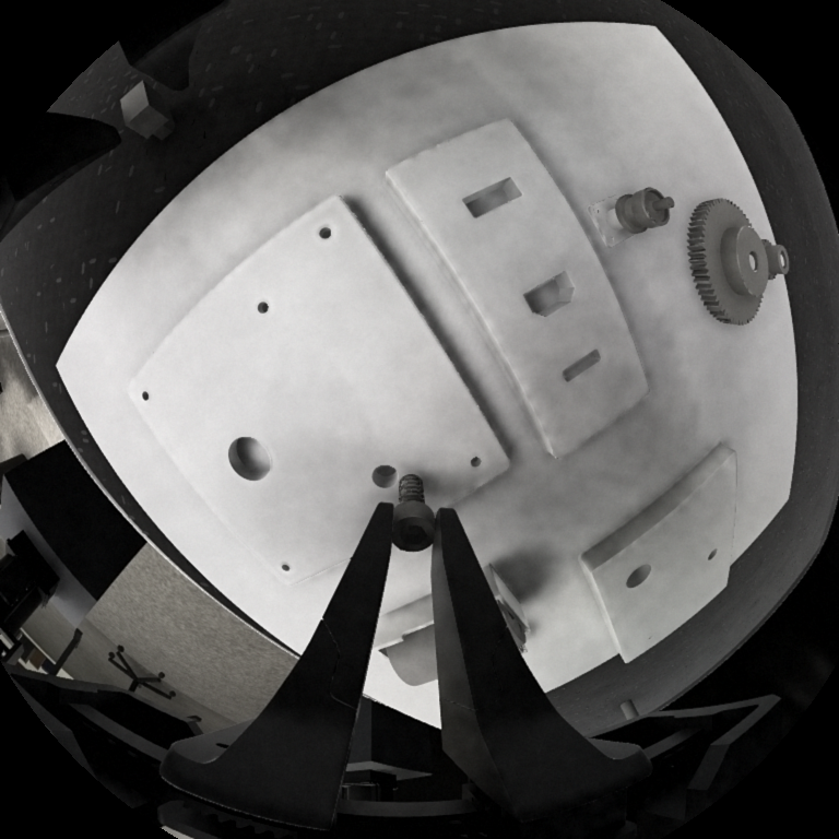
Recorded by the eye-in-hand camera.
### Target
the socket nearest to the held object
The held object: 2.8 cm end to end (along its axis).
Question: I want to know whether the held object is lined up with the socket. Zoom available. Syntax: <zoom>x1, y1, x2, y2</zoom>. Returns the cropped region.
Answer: <zoom>340, 410, 480, 550</zoom>
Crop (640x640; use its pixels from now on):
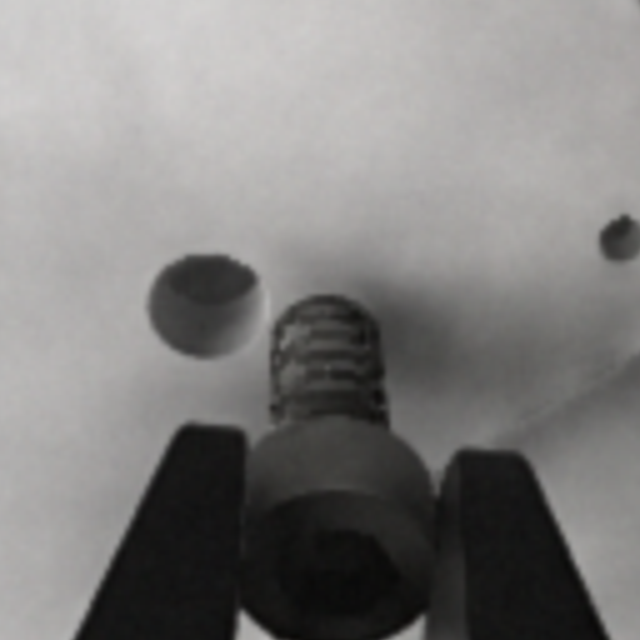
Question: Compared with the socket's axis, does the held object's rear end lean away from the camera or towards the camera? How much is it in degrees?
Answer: 1° away
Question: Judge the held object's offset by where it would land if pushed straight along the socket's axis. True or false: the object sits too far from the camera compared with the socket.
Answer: True
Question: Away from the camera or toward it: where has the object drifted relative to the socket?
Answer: Away from it
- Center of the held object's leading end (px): (325, 337)
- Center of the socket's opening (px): (208, 307)
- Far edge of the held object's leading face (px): (325, 384)
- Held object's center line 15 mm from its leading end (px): (330, 450)
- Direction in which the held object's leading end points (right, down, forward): [-0.05, -0.33, 0.94]
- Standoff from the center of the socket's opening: 2.3 mm
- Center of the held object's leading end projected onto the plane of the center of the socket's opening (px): (323, 323)
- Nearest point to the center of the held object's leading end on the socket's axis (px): (207, 322)
